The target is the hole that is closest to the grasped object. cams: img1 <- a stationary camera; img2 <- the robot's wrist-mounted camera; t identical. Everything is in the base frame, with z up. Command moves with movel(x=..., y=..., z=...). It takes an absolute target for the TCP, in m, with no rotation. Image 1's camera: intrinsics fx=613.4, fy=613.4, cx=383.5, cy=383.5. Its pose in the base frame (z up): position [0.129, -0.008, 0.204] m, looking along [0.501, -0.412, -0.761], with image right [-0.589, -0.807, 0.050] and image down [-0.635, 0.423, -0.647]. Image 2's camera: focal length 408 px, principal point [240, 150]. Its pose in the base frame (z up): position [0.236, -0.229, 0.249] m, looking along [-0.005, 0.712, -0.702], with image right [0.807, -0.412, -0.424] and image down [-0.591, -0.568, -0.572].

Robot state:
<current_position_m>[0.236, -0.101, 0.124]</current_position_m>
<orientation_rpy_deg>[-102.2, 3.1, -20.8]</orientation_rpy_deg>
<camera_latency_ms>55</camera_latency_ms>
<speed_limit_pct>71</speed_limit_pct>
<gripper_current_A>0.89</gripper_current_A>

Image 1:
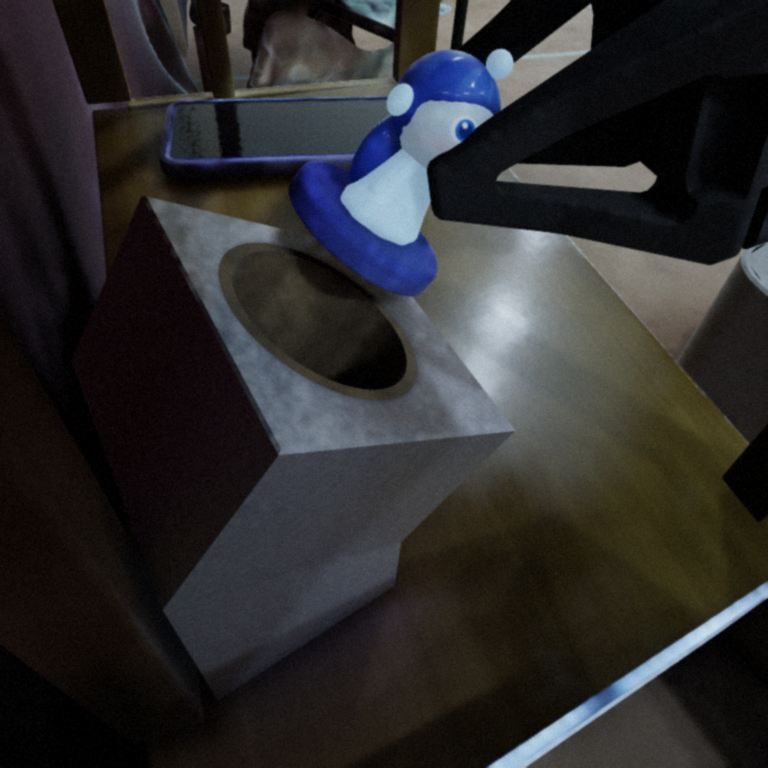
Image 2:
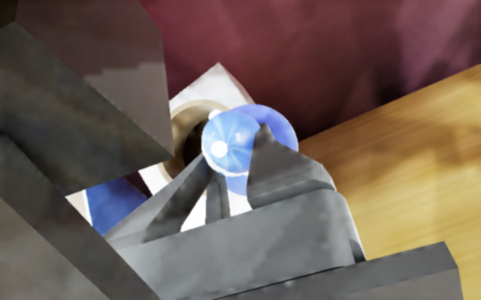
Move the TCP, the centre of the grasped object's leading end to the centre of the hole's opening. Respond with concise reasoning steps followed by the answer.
Now at [0.236, -0.101, 0.124]
Move by [-0.022, 0.025, 0.001]
x: 0.236 - 0.022 = 0.214
y: -0.101 + 0.025 = -0.076
z: 0.124 + 0.001 = 0.125
Answer: movel(x=0.214, y=-0.076, z=0.125)
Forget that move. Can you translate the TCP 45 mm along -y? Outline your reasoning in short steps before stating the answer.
Now at [0.236, -0.101, 0.124]
Move by [0.000, -0.045, 0.000]
x: 0.236 + 0.000 = 0.236
y: -0.101 - 0.045 = -0.146
z: 0.124 + 0.000 = 0.124
Answer: movel(x=0.236, y=-0.146, z=0.124)
